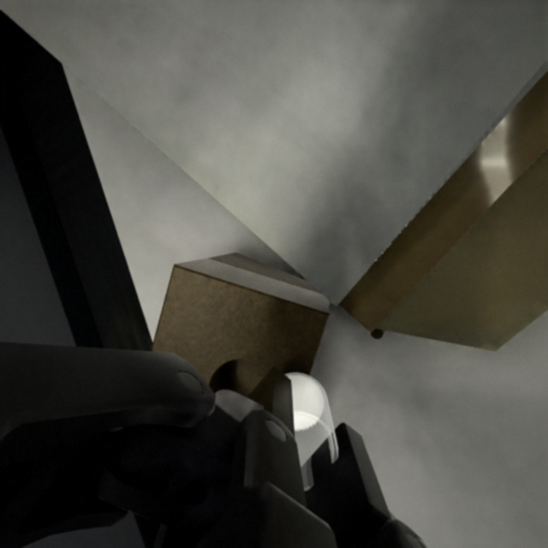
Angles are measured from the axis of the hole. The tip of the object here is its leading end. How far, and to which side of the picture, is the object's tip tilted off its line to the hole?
3° to the left
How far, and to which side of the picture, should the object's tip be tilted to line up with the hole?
3° to the right
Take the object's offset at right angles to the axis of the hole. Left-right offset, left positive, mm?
-18.6 mm
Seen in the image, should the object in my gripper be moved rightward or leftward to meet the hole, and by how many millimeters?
Leftward, 18.6 mm
